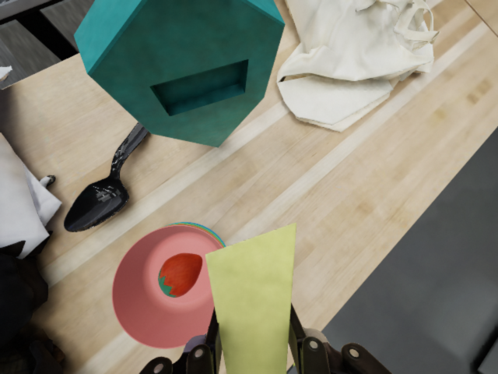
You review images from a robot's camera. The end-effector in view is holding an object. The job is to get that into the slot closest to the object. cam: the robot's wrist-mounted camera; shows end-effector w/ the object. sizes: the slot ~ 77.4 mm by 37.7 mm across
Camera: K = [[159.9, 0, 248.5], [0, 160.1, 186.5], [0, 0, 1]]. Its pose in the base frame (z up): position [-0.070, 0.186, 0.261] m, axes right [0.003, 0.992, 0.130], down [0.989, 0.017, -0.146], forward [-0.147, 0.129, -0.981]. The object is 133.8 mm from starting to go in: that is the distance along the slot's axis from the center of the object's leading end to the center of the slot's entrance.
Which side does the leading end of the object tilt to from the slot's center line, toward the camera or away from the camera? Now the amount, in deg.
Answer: Away, 14°

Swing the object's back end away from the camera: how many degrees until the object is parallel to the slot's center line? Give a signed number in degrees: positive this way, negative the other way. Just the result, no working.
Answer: 14

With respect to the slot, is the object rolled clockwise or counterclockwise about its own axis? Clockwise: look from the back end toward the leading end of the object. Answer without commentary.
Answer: Counterclockwise

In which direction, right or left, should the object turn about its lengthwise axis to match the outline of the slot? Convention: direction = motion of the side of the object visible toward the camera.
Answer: Right

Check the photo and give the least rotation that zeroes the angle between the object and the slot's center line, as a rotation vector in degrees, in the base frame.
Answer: [-5, 12, 6]

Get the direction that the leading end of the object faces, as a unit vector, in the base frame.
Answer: [-0.93, -0.29, -0.22]

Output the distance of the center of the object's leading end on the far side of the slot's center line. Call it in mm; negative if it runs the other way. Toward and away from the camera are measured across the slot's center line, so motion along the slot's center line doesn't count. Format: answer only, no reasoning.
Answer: 16

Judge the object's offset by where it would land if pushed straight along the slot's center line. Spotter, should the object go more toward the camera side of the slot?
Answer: Yes

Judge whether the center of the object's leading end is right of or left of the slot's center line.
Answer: Left

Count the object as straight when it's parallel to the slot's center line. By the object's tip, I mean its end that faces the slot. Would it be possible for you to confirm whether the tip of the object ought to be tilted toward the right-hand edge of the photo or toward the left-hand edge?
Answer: It ought to be tilted toward the left-hand edge.

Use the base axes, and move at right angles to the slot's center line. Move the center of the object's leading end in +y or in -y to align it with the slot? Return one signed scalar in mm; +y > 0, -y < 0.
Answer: 10

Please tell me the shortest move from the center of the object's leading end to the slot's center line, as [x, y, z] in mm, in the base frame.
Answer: [-4.0, 9.5, 17.5]
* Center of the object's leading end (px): (251, 238)
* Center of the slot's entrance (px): (205, 90)
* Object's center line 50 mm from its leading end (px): (272, 301)
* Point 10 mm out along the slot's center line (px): (209, 100)
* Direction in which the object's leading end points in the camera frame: [-0.32, -0.89, 0.32]
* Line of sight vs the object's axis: 89°
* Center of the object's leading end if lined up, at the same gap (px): (266, 236)
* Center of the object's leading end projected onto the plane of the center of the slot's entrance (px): (197, 106)
